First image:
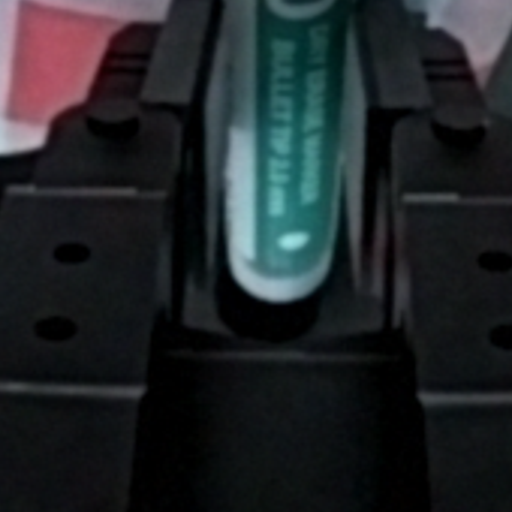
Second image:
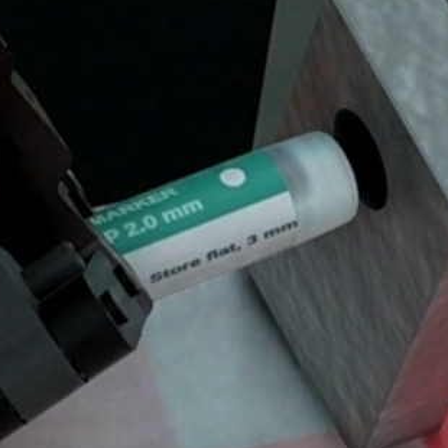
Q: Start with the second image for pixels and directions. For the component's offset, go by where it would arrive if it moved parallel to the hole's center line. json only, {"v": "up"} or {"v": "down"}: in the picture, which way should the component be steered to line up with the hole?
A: {"v": "up"}

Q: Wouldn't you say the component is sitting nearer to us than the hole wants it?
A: No
